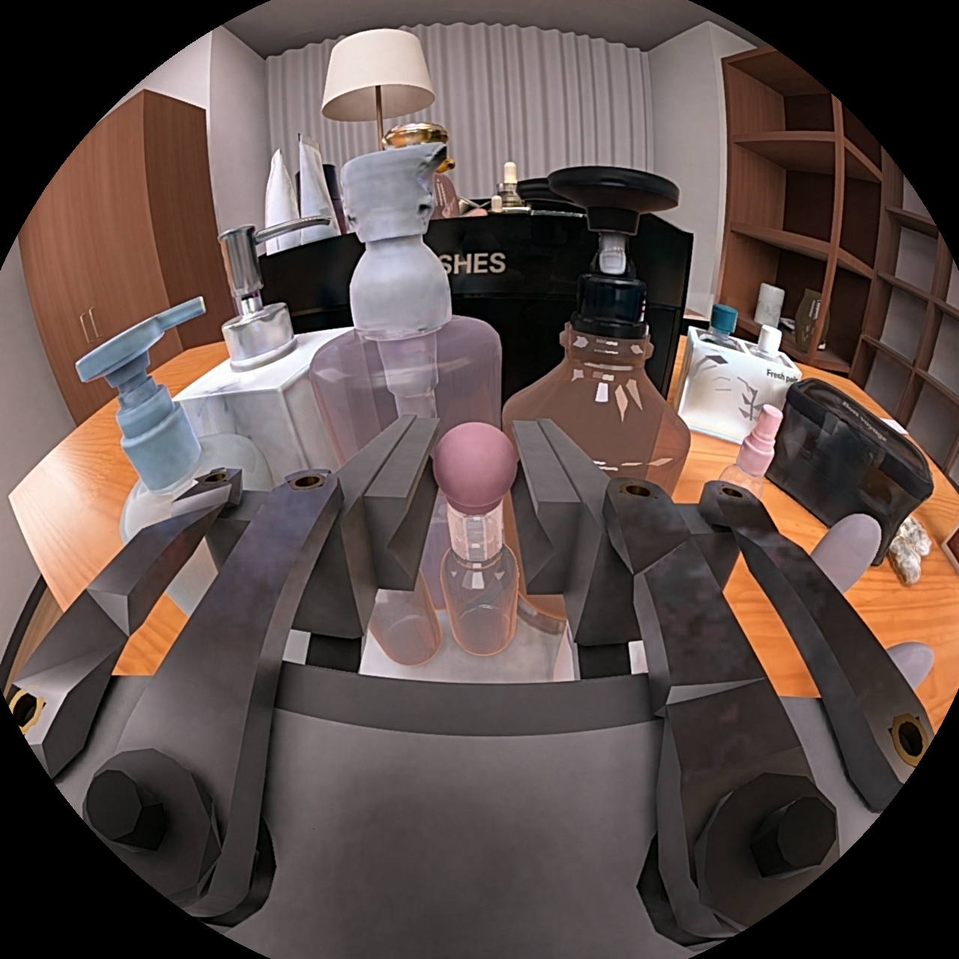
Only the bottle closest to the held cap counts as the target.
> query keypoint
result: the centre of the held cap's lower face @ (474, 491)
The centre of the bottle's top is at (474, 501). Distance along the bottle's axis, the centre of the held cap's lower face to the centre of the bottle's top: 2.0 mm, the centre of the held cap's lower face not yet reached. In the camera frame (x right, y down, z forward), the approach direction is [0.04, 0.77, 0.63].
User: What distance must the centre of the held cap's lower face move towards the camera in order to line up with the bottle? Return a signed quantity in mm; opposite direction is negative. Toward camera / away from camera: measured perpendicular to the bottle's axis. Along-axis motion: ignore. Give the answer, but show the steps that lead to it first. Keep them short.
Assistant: Leading end at (474, 491), bottle at (474, 501)
Gap along the axis ≈ 2.0 mm
Pushed straight on, it lands at (474, 496)
Its miss has a component of 4.6 px away from the camera
Scale that way ≈ 2.05 px/mm
Offset = 4.6 / 2.05 = 2.2 mm
So: 2.2
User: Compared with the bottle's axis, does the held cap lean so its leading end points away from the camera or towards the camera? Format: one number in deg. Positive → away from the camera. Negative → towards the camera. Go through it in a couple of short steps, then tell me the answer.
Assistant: Leading end at (474, 491)
20 mm back along its center line: (475, 447)
If it were straight, that would be at (470, 440)
The difference has a component of 6.5 px towards the camera
At about 1.91 px/mm, that's 6.5 / 1.91 = 3.4 mm
Its rear end leans asin(3.4 / 20) = 10° that way, so its leading end points away from the camera
So: 10
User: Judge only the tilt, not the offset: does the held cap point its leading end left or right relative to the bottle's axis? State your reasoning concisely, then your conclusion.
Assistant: Leading end at (474, 491)
20 mm back along its center line: (475, 447)
If it were straight, that would be at (470, 440)
The difference has a component of 4.3 px right
At about 3.45 px/mm, that's 4.3 / 3.45 = 1.2 mm
Its rear end leans asin(1.2 / 20) = 3° that way, so its leading end points left
So: Left
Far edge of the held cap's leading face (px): (473, 470)
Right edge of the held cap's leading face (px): (503, 490)
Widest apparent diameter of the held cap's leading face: 59 px
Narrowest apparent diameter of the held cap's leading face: 46 px
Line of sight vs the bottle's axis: 47 degrees
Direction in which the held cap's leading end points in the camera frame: [-0.03, 0.66, 0.75]
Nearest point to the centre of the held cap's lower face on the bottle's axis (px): (473, 496)
